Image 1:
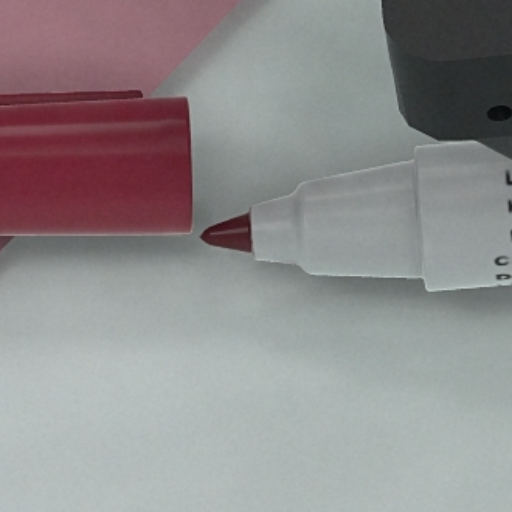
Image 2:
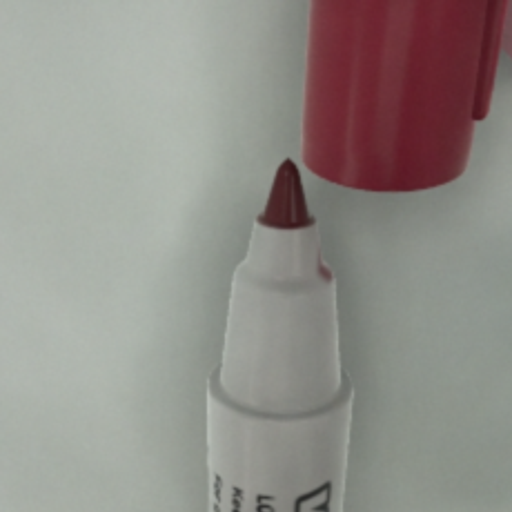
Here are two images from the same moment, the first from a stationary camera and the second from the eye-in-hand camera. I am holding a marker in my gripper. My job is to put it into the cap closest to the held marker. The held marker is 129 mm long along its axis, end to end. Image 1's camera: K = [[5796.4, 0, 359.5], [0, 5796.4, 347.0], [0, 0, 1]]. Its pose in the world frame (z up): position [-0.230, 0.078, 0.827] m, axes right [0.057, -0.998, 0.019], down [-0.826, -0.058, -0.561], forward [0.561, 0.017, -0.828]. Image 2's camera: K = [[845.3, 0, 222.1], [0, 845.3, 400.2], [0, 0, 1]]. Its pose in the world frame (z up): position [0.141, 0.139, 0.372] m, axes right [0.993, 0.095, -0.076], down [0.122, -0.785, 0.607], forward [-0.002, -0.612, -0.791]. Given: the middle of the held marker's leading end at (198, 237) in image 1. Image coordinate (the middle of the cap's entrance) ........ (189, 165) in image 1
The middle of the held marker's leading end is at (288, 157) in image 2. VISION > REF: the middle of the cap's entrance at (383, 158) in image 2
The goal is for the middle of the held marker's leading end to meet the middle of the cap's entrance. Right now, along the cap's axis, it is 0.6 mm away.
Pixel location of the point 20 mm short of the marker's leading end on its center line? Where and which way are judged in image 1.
(375, 222)

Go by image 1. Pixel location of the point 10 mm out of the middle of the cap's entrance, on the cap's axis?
(278, 162)

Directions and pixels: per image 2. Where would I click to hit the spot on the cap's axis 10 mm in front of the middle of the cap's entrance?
(373, 254)

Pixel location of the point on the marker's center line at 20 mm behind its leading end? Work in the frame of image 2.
(281, 341)

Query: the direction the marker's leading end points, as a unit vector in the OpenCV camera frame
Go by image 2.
[0.00, -0.85, -0.53]

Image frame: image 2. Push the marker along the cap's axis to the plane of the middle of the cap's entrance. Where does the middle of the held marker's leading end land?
(288, 150)

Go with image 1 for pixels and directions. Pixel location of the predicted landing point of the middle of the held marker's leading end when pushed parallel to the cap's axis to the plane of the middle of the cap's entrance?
(192, 237)

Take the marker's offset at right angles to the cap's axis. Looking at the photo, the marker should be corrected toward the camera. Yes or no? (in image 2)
Yes

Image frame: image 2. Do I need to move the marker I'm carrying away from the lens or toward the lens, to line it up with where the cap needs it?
I need to move it toward the lens.

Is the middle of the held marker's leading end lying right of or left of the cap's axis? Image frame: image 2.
left

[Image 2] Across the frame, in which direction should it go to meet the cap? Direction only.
right

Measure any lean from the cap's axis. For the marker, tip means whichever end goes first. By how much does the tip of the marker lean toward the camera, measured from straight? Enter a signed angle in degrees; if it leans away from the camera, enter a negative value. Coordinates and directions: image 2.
-6°

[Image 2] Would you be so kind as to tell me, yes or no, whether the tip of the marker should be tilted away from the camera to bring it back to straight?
No
